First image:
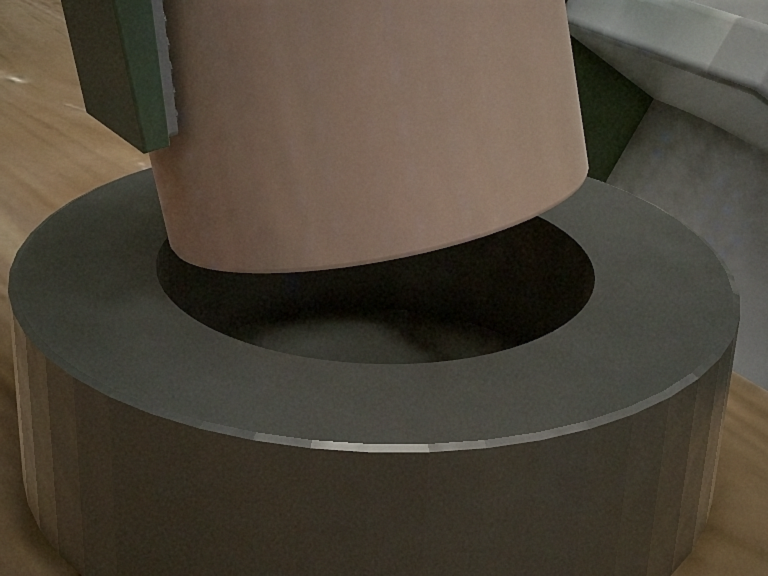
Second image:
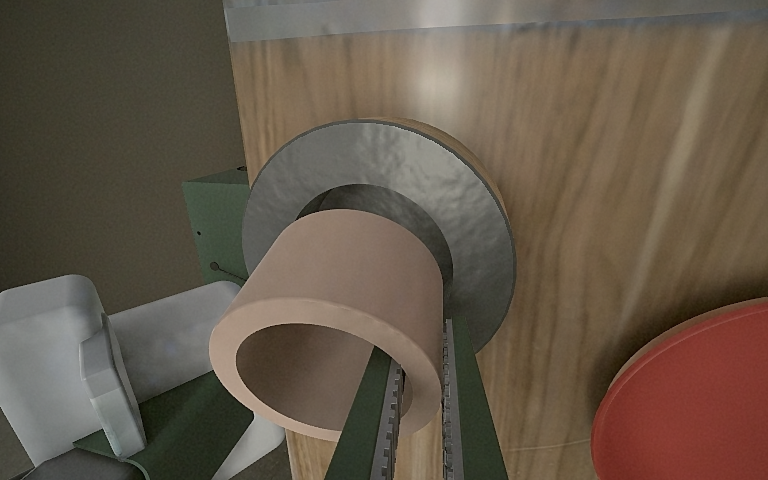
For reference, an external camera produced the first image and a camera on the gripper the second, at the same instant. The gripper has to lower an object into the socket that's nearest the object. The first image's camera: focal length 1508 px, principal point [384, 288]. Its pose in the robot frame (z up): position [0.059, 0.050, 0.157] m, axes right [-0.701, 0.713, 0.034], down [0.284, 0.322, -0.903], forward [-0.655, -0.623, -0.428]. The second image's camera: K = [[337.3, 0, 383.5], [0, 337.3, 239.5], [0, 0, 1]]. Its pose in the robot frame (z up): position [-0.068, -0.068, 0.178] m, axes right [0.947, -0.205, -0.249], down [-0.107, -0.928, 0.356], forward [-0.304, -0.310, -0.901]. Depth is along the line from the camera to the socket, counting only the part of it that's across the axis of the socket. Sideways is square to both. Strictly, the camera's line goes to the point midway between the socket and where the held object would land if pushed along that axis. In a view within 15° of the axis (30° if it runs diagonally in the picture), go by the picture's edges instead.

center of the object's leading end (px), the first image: [378, 202]
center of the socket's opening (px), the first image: [376, 260]
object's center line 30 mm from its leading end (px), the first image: [348, 44]
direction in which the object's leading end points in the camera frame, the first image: [0.18, 0.94, 0.30]
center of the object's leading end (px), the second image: [354, 284]
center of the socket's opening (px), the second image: [365, 269]
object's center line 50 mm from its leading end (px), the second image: [322, 385]
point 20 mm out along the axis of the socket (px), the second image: [351, 289]
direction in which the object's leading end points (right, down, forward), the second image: [0.14, -0.57, 0.81]
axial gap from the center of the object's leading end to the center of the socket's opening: 10.3 mm
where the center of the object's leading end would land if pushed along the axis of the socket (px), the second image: [361, 274]
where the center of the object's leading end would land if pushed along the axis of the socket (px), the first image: [376, 252]
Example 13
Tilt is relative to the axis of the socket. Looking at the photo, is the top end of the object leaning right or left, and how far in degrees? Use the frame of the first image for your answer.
Left, 12°
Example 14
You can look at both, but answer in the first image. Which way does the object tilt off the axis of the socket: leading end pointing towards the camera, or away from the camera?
towards
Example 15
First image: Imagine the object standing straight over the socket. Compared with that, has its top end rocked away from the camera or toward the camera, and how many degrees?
Away from the camera, 8 degrees.
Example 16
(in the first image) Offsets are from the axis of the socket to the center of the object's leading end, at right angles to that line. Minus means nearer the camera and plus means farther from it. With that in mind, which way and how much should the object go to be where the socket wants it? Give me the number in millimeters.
-3.7 mm
